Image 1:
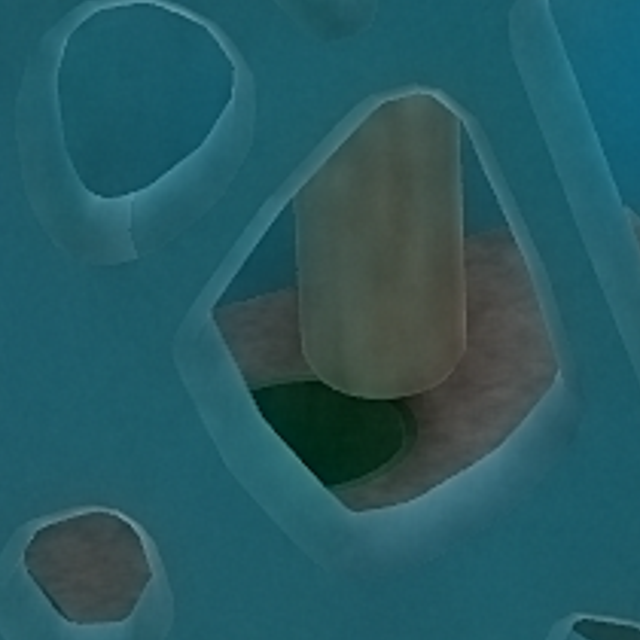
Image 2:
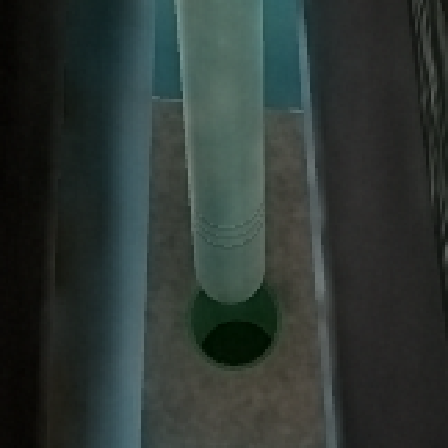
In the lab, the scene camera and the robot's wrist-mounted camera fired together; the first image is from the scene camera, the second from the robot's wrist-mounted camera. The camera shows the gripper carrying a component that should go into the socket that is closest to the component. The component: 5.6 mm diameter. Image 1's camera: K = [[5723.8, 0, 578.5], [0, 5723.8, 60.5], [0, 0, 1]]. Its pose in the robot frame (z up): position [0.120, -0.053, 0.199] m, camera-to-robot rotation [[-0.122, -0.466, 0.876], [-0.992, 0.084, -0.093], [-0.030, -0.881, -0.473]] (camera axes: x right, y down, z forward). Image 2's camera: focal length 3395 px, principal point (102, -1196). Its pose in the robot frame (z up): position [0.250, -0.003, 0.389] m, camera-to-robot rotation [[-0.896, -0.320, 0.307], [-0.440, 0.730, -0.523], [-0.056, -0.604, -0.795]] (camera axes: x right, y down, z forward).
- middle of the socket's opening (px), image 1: (303, 434)
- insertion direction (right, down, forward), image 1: [0.03, 0.88, 0.47]
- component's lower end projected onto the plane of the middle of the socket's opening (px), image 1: (387, 400)
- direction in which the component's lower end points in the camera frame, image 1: [0.02, 0.87, 0.48]
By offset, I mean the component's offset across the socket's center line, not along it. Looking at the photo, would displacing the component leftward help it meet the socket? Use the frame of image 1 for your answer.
Yes
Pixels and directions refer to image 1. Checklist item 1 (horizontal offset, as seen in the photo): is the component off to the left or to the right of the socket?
Right
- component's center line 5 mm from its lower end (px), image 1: (379, 242)
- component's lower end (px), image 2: (230, 270)
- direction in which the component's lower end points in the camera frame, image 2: [0.04, 0.60, 0.80]
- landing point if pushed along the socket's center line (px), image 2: (230, 274)
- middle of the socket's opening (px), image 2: (233, 319)
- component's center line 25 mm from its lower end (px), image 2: (226, 184)
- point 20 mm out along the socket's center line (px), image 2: (227, 255)
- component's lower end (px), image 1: (385, 368)
